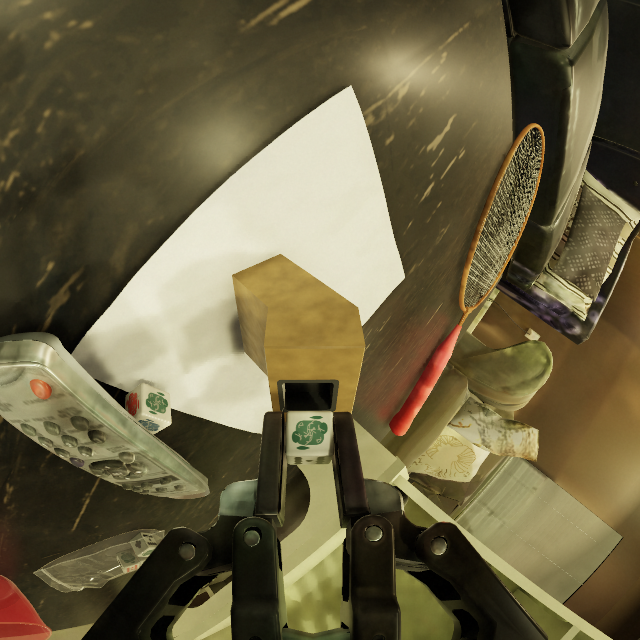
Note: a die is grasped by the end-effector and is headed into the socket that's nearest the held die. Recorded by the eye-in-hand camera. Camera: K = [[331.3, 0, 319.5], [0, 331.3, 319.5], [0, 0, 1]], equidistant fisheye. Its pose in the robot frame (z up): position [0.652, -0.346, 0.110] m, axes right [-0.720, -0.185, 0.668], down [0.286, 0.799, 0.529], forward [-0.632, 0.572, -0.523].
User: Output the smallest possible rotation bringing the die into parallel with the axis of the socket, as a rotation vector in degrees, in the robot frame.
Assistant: [8, 2, -7]
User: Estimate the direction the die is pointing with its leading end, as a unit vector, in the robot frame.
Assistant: [-0.58, -0.30, -0.76]
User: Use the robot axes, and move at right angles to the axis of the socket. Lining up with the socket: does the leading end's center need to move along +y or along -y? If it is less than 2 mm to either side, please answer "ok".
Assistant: +y
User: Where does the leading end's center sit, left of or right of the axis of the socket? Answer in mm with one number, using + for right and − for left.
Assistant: 0.3
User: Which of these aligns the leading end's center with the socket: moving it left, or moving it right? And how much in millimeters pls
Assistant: 0.3 mm left
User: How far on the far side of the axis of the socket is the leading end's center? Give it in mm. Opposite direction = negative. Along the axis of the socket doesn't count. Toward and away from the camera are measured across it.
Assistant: -6.0
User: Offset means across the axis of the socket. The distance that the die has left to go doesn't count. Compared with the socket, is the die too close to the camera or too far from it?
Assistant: Too close
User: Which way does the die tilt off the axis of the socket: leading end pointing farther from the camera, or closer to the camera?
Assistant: closer
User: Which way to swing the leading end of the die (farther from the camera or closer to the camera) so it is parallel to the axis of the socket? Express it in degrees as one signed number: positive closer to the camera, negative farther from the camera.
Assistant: -11.1
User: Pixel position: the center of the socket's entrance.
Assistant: [308, 397]
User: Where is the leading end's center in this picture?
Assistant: [309, 417]
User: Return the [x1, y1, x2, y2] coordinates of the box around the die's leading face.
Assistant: [286, 409, 333, 424]
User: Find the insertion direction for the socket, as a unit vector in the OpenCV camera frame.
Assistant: [-0.04, -0.68, 0.73]
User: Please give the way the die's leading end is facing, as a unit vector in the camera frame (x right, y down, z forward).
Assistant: [-0.03, -0.81, 0.59]
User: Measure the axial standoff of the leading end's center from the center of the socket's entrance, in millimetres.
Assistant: 13.0
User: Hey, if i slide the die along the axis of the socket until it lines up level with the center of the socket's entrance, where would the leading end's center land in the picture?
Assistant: [308, 388]
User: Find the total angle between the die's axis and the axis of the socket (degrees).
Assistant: 11.1
